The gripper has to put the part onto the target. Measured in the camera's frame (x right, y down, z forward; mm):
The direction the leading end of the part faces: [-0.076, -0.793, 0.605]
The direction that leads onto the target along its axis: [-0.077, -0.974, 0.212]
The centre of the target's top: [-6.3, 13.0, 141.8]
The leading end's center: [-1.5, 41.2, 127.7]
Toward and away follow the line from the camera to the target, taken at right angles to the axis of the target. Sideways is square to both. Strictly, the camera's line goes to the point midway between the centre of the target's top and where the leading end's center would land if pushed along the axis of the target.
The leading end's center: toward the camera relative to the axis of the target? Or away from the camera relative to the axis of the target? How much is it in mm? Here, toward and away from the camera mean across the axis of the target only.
7.8 mm toward
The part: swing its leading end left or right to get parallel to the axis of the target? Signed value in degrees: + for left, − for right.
0.3
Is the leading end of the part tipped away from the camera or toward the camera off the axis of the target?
away
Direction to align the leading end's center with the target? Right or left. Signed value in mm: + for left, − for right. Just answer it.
2.2
